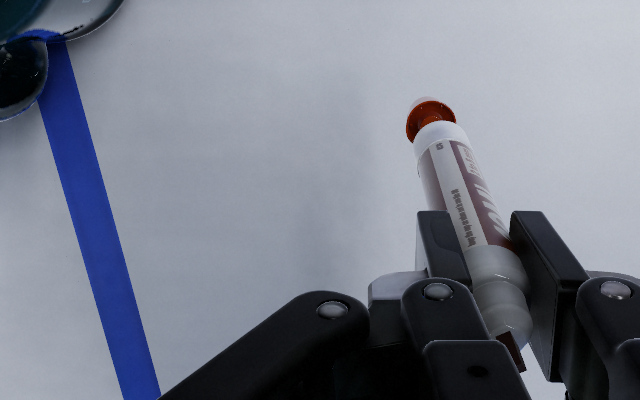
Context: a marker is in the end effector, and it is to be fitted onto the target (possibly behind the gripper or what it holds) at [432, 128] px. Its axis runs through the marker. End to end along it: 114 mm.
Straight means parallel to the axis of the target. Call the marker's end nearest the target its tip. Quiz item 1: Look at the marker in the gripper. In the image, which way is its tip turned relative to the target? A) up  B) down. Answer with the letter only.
A
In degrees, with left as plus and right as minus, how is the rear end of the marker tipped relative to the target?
-2.2°
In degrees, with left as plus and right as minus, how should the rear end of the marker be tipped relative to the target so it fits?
+2.2°
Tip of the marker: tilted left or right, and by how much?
Left by 2.2°
